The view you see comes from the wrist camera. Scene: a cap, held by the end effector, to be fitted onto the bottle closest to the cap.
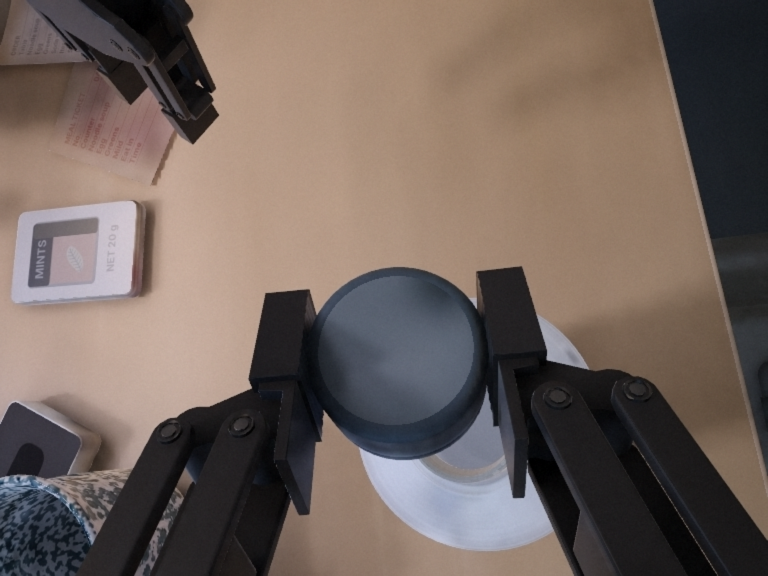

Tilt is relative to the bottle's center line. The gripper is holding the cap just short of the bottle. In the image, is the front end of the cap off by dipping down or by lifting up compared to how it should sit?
down
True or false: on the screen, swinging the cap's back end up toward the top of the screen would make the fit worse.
True
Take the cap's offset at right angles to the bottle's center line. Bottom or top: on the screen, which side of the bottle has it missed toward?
top
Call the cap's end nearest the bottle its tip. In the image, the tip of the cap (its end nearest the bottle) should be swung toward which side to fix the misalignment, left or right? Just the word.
right
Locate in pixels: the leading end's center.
(404, 376)
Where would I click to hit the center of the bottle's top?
(462, 422)
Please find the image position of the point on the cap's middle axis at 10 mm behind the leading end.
(399, 360)
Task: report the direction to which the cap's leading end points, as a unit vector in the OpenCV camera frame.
[0.12, 0.41, 0.90]
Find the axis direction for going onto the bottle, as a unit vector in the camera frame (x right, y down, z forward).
[0.21, 0.19, 0.96]
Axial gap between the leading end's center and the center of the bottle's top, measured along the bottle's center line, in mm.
Unclear when looking along the axis: probably 9 to 23 mm. A look from the side would help.
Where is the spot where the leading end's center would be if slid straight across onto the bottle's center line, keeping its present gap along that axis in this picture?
(454, 424)
